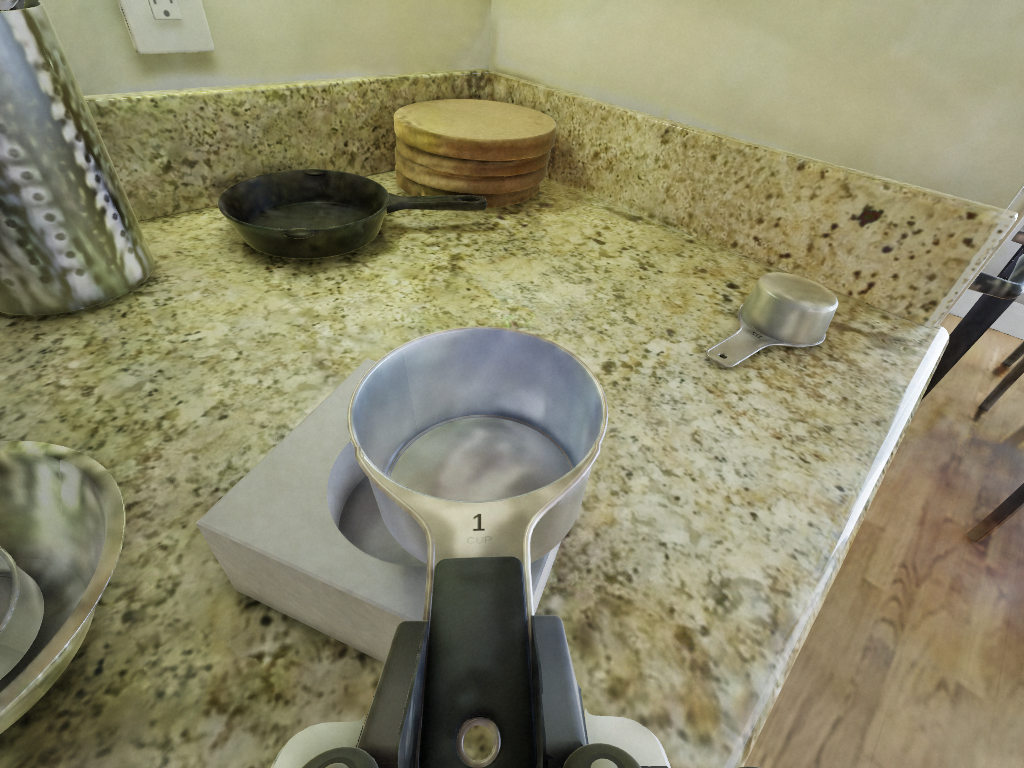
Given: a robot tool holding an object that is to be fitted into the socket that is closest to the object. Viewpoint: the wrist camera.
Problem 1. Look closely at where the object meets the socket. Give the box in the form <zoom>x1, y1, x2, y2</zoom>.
<zoom>200, 210, 720, 730</zoom>
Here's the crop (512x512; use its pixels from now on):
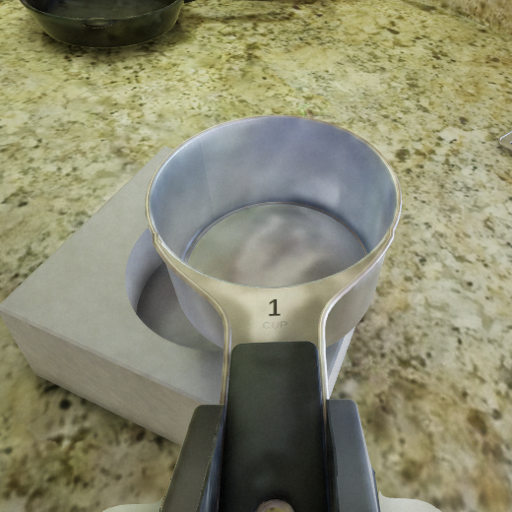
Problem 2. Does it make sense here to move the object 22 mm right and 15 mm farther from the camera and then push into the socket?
No. That move goes the wrong way. Tilt the object's top 3° right, pivoting on its lower end. Move the object 22 mm left and 15 mm farther from the camera. Then push it straight in.
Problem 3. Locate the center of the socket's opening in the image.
(225, 262)
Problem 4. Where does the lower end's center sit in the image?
(277, 269)
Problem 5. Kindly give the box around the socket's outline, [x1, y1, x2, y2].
[125, 195, 319, 350]
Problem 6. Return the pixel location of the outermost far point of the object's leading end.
(274, 201)
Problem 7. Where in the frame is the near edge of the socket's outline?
(220, 350)
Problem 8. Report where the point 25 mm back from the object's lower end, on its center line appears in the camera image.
(276, 227)
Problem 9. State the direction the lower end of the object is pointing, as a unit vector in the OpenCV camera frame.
[-0.02, 0.76, 0.65]
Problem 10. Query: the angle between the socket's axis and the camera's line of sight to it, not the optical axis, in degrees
38
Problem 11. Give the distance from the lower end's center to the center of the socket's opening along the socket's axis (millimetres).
14
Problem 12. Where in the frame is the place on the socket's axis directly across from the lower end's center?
(224, 241)
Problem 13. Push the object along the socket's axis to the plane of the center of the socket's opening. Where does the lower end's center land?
(276, 289)
